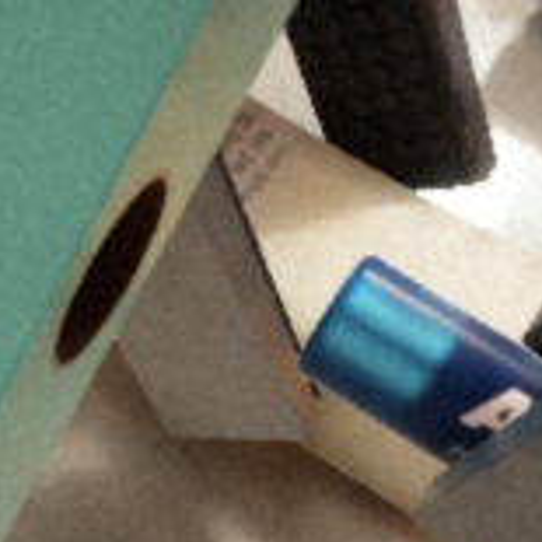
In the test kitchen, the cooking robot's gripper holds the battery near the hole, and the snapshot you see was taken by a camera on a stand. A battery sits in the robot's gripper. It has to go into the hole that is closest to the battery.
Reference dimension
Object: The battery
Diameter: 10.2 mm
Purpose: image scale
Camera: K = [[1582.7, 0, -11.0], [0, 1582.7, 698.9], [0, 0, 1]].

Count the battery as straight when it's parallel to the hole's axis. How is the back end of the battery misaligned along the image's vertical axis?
Tilted down

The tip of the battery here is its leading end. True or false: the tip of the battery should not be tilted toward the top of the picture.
True

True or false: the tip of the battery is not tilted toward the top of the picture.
False

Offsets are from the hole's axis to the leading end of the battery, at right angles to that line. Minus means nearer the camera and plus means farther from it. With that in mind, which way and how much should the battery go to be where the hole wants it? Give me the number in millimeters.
-2.4 mm

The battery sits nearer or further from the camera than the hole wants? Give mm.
Further, 2.4 mm.

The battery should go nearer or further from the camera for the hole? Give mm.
Nearer, 2.4 mm.

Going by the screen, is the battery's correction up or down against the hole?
The correction is down on the screen.

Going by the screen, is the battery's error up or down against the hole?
The error is up on the screen.
